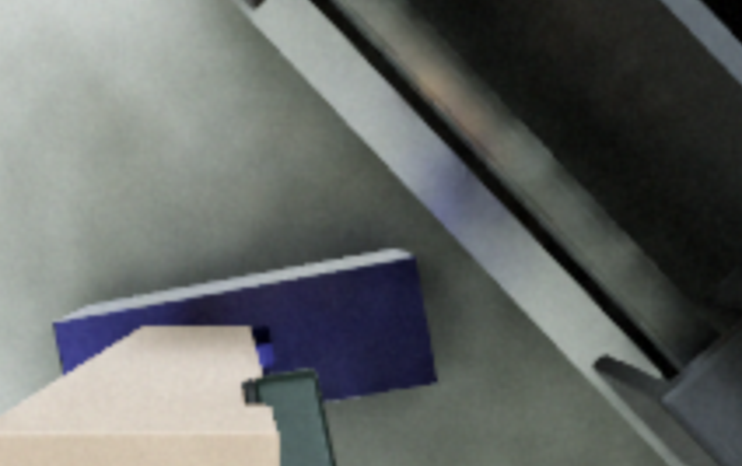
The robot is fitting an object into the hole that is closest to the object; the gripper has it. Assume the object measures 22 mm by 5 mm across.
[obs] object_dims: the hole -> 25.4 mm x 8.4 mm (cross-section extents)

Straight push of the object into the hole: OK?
No. Swing the object's back end 3 degrees left and 3 degrees down in the image, pivoting on its leading end. Twist it 10 degrees counterclockwise, as seen from its back end. Move the object 2.8 mm right and 4.8 mm down in the image. Then slide it straight in.
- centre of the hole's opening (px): [212, 355]
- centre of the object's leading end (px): [196, 338]
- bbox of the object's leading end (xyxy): [142, 325, 250, 350]
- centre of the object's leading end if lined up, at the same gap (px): [209, 361]
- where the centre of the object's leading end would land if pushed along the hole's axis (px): [199, 333]
